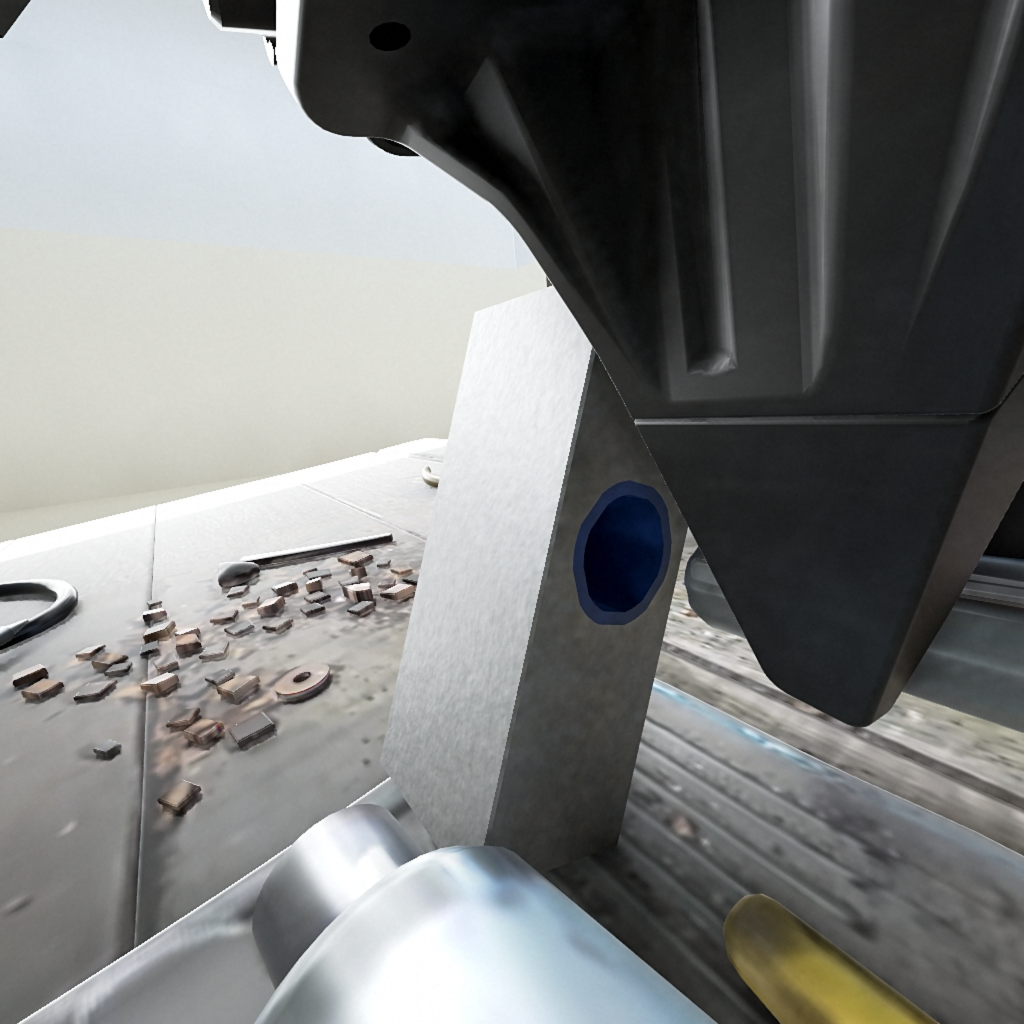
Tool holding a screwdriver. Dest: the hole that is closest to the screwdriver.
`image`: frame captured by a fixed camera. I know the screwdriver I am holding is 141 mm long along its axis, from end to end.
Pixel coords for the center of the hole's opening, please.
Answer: (626,554)
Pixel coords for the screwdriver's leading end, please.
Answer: (708,573)
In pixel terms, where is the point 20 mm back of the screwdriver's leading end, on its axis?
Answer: (841,606)
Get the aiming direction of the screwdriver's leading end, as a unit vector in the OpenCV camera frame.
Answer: [-0.41, -0.08, 0.91]
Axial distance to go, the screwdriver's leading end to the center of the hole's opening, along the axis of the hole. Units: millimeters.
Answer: 12.5 mm
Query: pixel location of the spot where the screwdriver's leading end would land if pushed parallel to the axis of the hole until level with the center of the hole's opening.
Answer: (643,555)
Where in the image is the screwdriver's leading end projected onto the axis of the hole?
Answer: (691,572)
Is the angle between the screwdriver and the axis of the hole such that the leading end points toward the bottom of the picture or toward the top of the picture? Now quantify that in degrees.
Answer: 1 degree down
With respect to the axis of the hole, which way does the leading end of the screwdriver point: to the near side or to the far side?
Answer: far side
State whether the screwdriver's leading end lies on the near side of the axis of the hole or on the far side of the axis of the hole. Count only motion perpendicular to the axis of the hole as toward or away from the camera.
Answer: far side
